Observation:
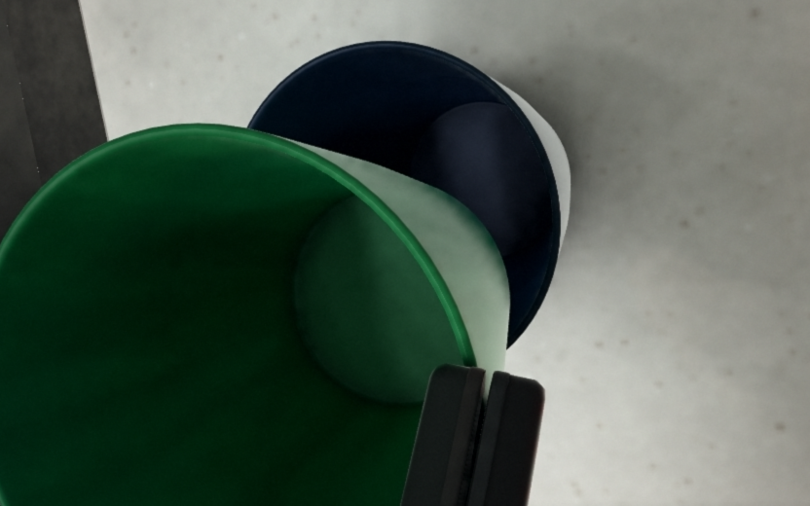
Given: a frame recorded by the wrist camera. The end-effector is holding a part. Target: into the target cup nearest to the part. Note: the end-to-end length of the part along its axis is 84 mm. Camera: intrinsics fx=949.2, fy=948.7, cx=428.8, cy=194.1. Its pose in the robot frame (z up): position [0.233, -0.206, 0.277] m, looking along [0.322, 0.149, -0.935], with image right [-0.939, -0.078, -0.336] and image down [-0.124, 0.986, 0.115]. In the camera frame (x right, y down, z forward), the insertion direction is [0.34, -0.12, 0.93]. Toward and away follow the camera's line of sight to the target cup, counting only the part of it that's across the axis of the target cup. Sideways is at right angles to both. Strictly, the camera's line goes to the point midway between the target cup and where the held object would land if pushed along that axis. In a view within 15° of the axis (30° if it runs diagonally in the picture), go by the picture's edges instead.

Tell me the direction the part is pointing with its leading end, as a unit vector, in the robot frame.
[0.05, 0.02, -1.00]
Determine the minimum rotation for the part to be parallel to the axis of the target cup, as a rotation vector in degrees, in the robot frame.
[-1, 3, 0]
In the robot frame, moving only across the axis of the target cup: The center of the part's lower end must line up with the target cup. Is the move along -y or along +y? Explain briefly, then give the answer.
Move toward the bottom of the picture ≈ -16.4 mm, along [-0.52, 0.85, 0.00]
Move to the far side ≈ -3.4 mm, along [0.85, 0.52, 0.00]
y: -16.4 × 0.85 + -3.4 × 0.52 = -15.7 mm
Answer: -y
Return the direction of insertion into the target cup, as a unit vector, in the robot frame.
[0.00, 0.00, -1.00]
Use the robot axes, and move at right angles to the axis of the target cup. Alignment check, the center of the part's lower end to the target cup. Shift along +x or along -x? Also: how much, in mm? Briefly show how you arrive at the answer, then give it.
Move toward the bottom of the picture ≈ -16.4 mm, along [-0.52, 0.85, 0.00]
Move to the far side ≈ -3.4 mm, along [0.85, 0.52, 0.00]
x: -16.4 × -0.52 + -3.4 × 0.85 = 5.6 mm
Answer: 5.6 mm +x
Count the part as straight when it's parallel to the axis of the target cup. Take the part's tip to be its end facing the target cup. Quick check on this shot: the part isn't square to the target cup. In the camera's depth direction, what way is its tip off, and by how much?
Away from the camera, 3°
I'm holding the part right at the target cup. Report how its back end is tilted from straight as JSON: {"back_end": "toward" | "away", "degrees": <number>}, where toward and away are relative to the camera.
{"back_end": "toward", "degrees": 3}
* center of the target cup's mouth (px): (383, 219)
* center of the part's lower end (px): (396, 294)
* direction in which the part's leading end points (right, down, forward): [0.28, -0.10, 0.95]
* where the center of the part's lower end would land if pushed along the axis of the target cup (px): (401, 291)
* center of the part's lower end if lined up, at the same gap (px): (378, 221)
